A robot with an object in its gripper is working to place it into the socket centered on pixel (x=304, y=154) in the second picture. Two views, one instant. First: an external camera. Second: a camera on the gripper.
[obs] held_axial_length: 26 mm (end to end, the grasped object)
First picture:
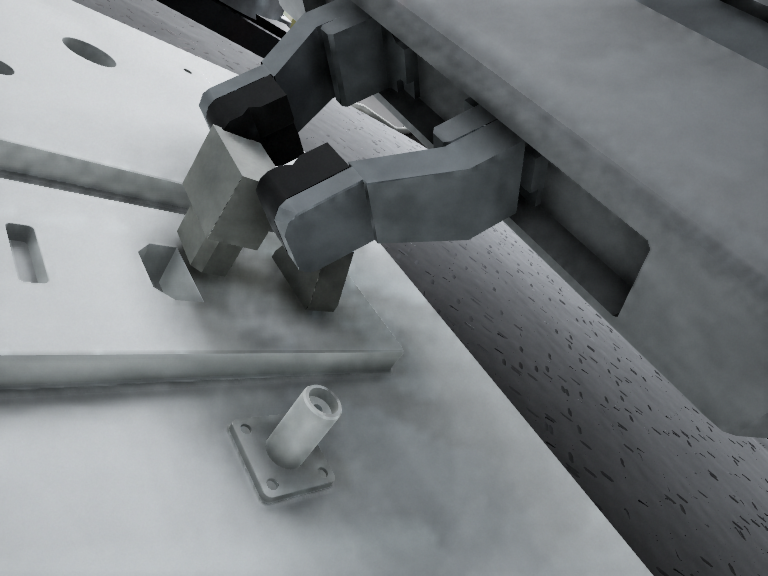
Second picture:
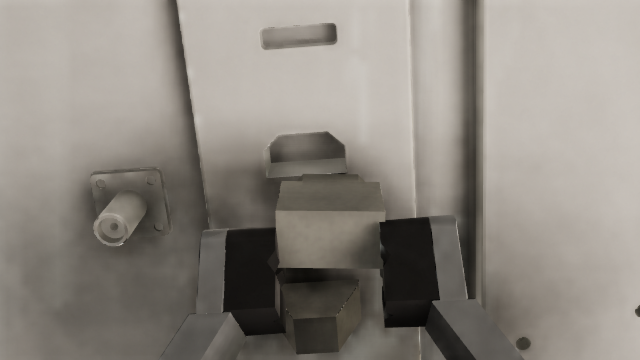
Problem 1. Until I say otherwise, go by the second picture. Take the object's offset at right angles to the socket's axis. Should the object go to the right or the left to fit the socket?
It should go to the left.
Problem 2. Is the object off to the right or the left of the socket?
It's off to the right.
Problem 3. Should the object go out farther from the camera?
No
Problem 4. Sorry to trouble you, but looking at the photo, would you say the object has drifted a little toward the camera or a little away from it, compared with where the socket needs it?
away
